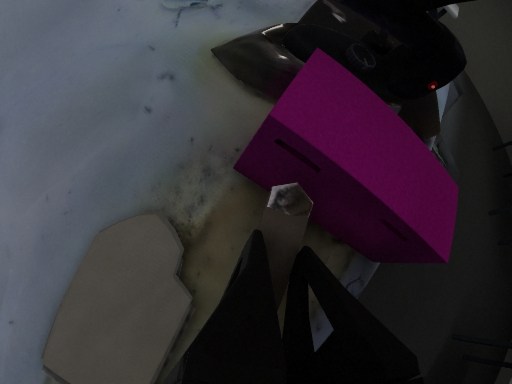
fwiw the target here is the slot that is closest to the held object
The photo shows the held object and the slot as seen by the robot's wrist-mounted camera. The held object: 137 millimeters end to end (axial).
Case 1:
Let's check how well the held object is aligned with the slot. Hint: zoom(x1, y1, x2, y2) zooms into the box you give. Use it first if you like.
zoom(150, 110, 370, 330)
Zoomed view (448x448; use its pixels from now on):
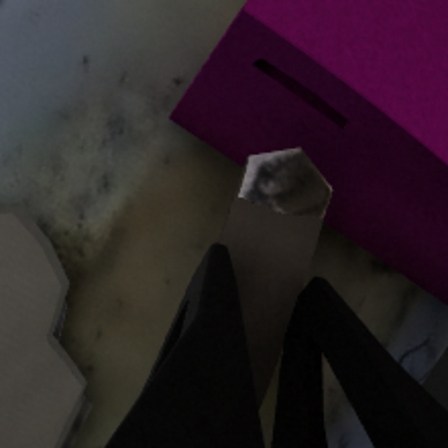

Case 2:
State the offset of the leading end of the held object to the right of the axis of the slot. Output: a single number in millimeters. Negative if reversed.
5.1

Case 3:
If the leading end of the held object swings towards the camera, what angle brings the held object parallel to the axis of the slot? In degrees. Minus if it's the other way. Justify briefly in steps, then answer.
If it were straight, the held object would be seen about 64° from end-on
It's seen about 75° from end-on
Its tail end leans 75 - 64 = 11° further from the camera, so its leading end points nearer to the camera
Final answer: -11

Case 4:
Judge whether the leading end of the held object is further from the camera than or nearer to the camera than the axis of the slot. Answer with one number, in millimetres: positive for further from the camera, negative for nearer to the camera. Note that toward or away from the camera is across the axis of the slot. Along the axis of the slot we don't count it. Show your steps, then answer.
Leading end at (298, 147), slot at (304, 93)
Gap along the axis ≈ 5.8 mm
Pushed straight in, it lands at (307, 130)
Its miss has a component of 30.7 px further from the camera
Scale that way ≈ 2.01 px/mm
Offset = 30.7 / 2.01 = 15.3 mm
Final answer: 15.3
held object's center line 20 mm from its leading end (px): (276, 222)
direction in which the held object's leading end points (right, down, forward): [0.31, -0.93, 0.17]
